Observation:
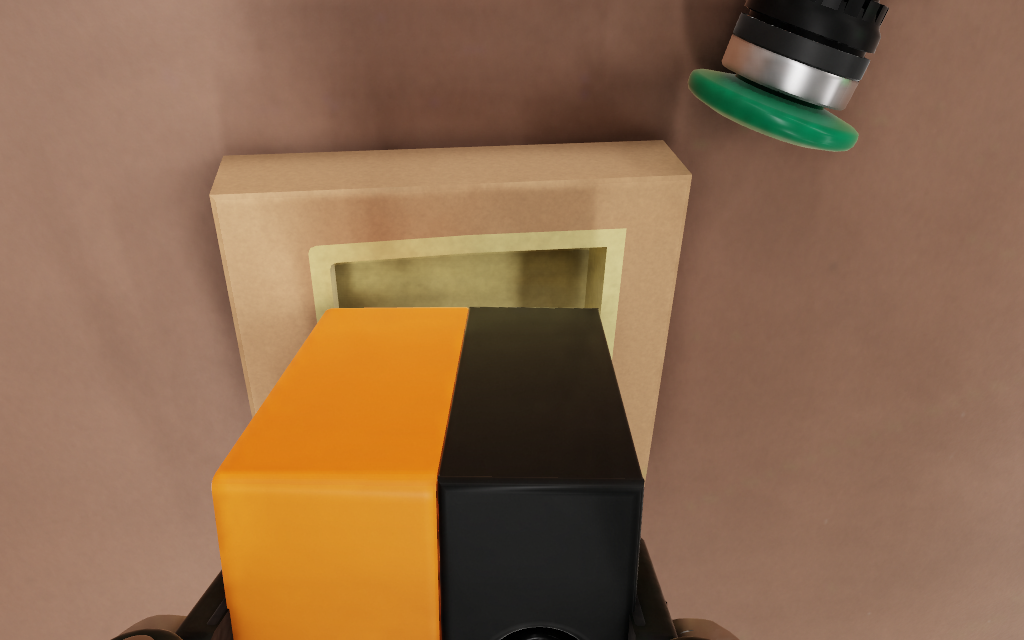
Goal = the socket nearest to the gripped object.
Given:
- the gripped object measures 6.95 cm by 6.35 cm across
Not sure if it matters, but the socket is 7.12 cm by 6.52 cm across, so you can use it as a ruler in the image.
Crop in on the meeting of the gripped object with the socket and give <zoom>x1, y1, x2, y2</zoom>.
<zoom>100, 80, 660, 640</zoom>
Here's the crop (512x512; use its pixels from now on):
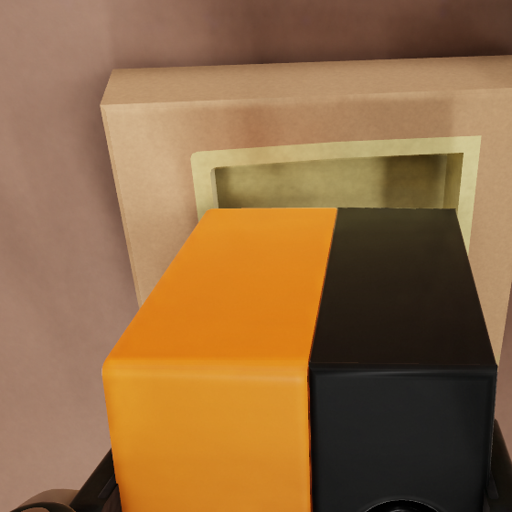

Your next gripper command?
Swing the gripped object's rear end 8 degrees right and 15 degrees away from the camera, pivoting on its leading end. Shift the gripped object 4.5 mm right and 7.7 mm towards the camera. Then slide it straight in.

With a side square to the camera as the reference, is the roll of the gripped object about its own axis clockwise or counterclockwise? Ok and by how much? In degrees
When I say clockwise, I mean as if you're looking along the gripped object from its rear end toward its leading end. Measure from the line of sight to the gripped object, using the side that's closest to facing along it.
counterclockwise, 8 degrees
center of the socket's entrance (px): (340, 270)
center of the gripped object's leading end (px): (333, 325)
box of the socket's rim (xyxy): [209, 151, 463, 372]
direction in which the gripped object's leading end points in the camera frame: [0.01, -0.34, 0.94]
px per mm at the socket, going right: 3.6
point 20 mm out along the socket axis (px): (348, 316)
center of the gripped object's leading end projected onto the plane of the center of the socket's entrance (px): (327, 294)
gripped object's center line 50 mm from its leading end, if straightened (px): (357, 478)
